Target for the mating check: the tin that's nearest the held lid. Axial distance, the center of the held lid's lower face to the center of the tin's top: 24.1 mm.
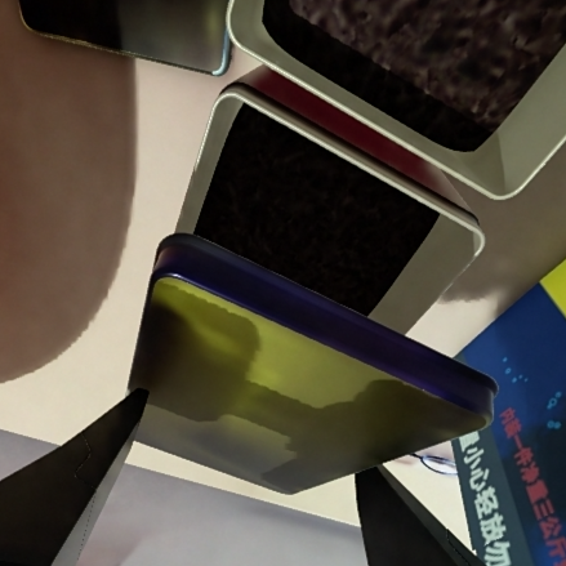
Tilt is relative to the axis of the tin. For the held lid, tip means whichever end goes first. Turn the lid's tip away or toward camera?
away
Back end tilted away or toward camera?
away
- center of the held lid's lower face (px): (258, 404)
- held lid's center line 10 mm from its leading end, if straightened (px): (254, 424)
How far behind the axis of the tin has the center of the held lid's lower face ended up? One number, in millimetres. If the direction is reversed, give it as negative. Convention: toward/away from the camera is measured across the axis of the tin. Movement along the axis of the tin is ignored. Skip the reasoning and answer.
19
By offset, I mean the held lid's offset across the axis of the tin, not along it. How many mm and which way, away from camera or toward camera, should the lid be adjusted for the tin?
19 mm toward the camera.
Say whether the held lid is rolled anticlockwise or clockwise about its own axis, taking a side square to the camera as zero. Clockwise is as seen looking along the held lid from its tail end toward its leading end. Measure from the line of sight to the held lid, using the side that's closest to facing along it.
clockwise
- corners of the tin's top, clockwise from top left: (218, 79), (496, 237), (298, 453), (127, 383)
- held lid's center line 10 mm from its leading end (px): (251, 428)
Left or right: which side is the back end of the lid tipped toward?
Left
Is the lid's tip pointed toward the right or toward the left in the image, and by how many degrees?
Toward the right, 4°
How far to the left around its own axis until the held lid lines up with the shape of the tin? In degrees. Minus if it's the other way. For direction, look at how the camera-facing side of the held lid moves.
1
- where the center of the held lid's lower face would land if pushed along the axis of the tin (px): (265, 363)
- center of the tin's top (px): (271, 326)
